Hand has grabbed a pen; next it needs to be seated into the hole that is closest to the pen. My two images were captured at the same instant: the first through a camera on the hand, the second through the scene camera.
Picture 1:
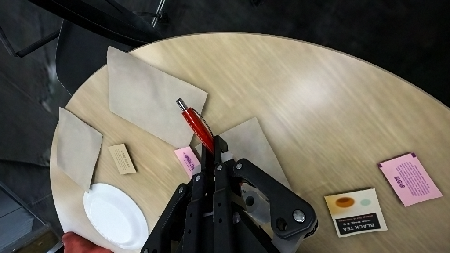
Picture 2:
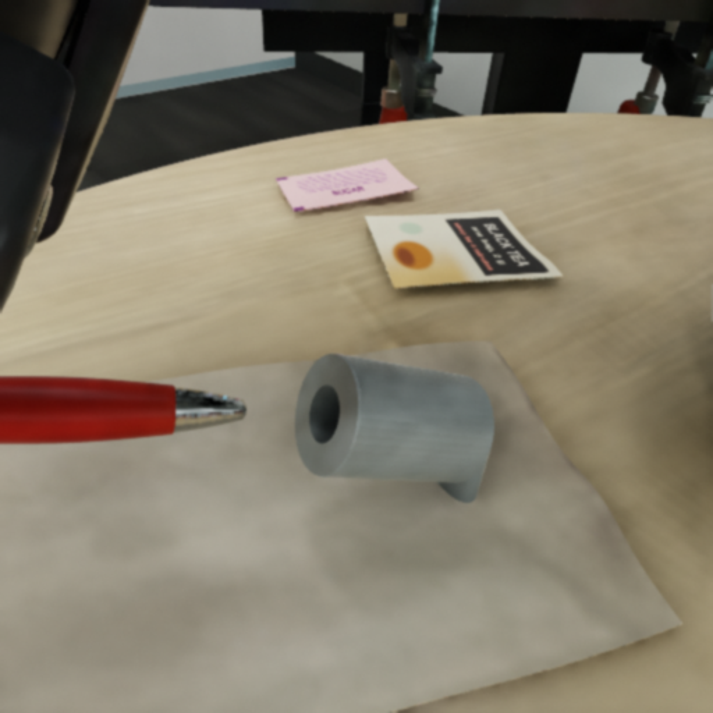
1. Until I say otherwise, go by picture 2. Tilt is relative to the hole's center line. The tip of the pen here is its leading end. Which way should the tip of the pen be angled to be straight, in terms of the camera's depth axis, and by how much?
Away from the camera, 12°

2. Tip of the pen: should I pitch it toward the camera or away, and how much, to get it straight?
Away, 12°

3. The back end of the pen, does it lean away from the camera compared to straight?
Yes

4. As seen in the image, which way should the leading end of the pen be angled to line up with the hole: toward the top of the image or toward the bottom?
bottom

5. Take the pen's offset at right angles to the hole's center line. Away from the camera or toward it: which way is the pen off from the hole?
away

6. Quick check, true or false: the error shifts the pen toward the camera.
False

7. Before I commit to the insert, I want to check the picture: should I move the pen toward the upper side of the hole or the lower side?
Move it toward the upper side in the picture.

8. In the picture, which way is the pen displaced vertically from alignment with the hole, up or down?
Down

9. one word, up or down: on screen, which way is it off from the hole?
down
